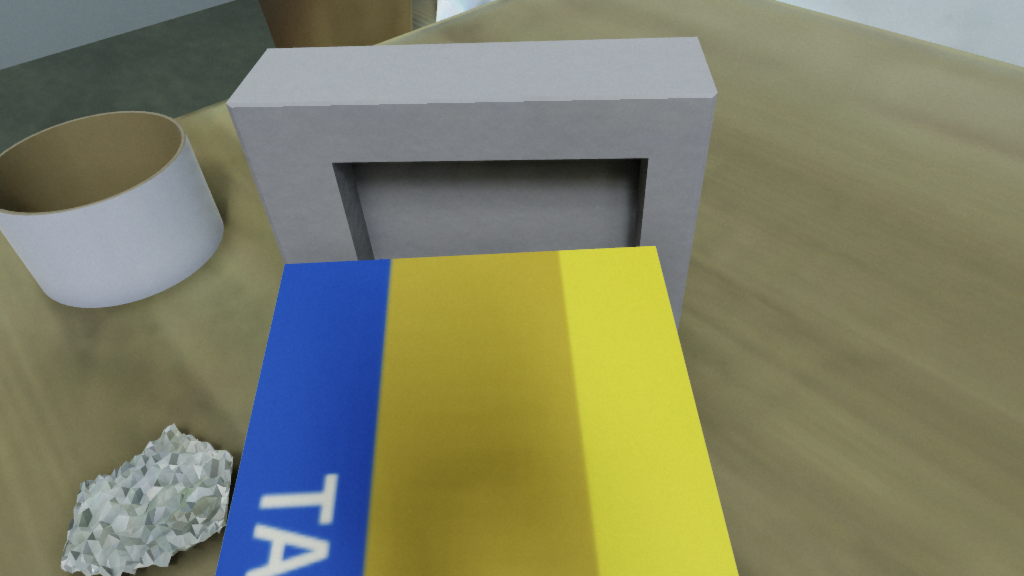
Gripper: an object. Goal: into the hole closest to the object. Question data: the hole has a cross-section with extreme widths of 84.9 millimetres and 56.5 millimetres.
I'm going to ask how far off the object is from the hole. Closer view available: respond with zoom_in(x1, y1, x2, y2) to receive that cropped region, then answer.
zoom_in(220, 6, 790, 576)
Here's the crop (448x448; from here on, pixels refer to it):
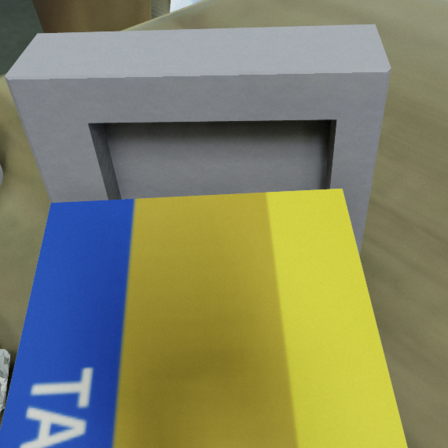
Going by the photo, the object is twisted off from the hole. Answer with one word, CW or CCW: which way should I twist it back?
CCW
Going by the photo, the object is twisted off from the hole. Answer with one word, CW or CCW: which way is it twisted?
CW
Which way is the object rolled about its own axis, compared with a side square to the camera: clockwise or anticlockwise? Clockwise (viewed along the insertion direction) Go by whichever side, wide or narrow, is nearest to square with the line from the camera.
Anticlockwise
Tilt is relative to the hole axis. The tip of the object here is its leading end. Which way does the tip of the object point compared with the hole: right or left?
Left
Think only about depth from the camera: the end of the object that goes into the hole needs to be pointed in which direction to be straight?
Away from the camera
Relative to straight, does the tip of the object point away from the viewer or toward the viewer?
toward
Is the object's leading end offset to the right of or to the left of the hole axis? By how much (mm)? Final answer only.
Left, 1.6 mm
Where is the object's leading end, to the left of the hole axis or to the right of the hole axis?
Left
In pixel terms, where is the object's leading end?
(202, 252)
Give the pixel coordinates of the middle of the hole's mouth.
(215, 186)
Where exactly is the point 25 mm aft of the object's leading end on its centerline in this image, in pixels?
(204, 320)
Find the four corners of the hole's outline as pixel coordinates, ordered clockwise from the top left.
(87, 123), (336, 119), (324, 240), (119, 239)
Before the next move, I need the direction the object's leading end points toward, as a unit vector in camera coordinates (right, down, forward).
[-0.05, -0.77, 0.64]
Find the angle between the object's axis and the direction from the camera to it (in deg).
54°
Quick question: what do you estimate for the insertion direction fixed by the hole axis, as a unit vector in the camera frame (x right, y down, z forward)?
[0.06, -0.68, 0.73]
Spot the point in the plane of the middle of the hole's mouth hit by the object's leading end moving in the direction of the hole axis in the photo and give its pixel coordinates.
(211, 185)
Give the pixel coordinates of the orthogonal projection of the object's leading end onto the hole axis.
(207, 253)
